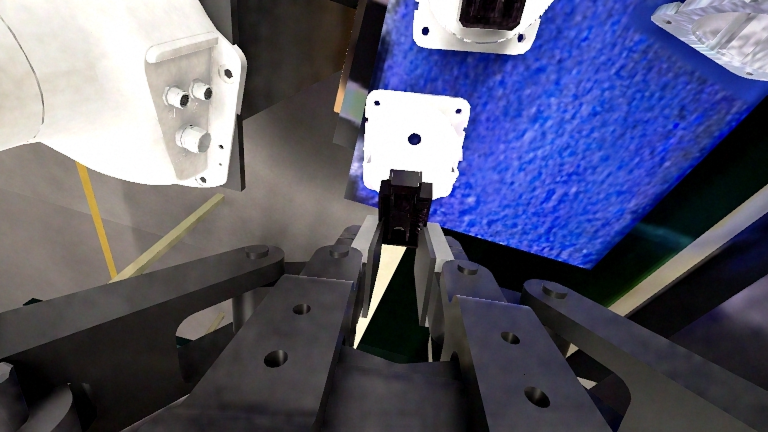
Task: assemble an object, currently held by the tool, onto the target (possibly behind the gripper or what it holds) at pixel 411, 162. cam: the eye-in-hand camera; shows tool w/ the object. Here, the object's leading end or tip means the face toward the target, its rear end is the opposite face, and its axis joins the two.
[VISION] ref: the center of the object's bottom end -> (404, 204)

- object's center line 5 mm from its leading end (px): (403, 215)
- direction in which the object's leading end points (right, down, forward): [0.12, -0.76, 0.64]
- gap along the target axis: 20.0 mm
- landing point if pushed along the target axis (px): (405, 180)

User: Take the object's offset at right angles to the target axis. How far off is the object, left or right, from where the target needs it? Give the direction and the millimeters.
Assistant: 1.9 mm left

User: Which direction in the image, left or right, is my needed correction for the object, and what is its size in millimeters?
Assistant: Right, 1.9 mm

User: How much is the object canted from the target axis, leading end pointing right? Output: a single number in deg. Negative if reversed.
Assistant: 2

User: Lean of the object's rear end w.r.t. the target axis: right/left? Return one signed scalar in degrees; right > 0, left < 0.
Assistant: -2

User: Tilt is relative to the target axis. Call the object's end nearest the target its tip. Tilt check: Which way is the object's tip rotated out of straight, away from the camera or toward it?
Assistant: The tip is rotated 16° toward the camera.

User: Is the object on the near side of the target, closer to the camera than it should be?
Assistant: No
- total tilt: 16°
